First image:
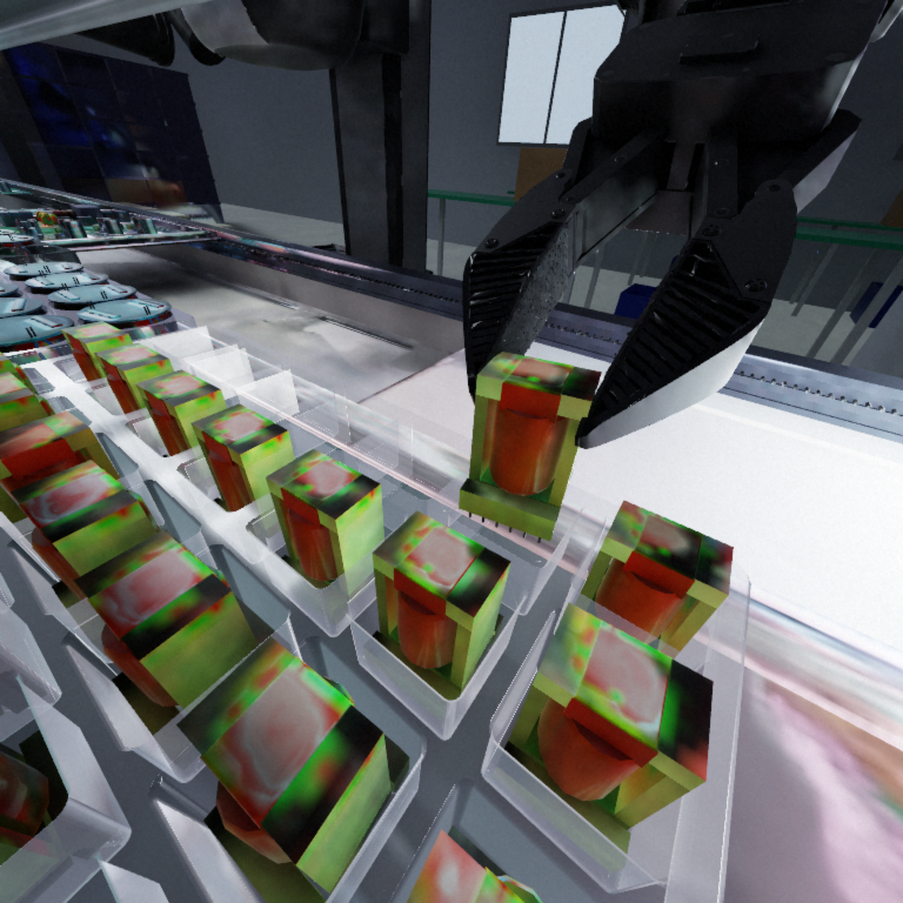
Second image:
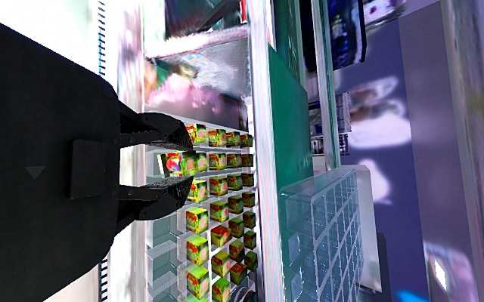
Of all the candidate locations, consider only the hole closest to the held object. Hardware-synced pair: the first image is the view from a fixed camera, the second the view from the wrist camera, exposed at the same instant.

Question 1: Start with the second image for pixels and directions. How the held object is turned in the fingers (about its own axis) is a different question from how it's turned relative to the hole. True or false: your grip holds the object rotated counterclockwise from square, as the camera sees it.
True
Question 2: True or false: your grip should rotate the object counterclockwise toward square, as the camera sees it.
False
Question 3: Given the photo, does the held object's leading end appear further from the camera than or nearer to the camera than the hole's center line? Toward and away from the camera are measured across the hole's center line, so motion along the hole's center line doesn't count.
Further
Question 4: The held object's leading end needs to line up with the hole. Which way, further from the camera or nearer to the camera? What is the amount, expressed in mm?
0.9 mm nearer
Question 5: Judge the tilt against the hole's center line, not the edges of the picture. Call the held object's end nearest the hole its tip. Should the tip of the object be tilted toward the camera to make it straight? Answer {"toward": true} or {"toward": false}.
{"toward": false}
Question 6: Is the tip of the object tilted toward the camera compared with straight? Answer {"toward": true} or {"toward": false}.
{"toward": true}
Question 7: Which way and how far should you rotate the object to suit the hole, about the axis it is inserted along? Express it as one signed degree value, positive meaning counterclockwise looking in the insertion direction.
-11.3°
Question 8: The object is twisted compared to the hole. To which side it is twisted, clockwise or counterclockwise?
Counterclockwise
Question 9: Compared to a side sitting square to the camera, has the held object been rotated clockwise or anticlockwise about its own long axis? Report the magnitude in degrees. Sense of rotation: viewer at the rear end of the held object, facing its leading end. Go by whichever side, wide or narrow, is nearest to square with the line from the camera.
12.5 degrees anticlockwise
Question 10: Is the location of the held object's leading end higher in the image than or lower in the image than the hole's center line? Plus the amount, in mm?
0.6 mm lower
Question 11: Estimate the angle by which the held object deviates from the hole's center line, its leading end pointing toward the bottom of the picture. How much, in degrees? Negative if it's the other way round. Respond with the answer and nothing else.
-0.8
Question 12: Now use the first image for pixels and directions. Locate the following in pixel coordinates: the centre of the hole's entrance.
[517, 507]
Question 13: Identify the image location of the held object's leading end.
[516, 501]
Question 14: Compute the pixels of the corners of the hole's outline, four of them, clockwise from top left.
[443, 512], [498, 461], [587, 502], [543, 571]
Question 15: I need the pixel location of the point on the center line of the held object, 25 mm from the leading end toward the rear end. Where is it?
[526, 448]
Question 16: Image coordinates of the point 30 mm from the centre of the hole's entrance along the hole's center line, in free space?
[532, 443]
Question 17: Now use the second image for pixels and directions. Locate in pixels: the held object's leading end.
[169, 163]
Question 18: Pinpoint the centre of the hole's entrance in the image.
[168, 163]
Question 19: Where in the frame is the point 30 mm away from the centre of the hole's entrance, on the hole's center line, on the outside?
[178, 162]
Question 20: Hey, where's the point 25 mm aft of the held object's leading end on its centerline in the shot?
[179, 163]
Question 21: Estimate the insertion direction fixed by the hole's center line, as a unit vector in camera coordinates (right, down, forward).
[-0.79, 0.07, 0.61]
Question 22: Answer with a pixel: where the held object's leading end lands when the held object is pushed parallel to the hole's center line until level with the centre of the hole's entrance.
[168, 163]
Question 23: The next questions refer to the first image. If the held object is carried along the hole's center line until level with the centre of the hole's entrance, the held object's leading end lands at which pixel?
[514, 508]
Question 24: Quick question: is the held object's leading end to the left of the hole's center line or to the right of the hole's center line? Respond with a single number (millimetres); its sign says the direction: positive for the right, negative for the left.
-0.9
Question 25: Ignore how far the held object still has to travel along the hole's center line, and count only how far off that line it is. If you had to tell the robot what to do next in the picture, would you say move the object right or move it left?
I'd say move it right.
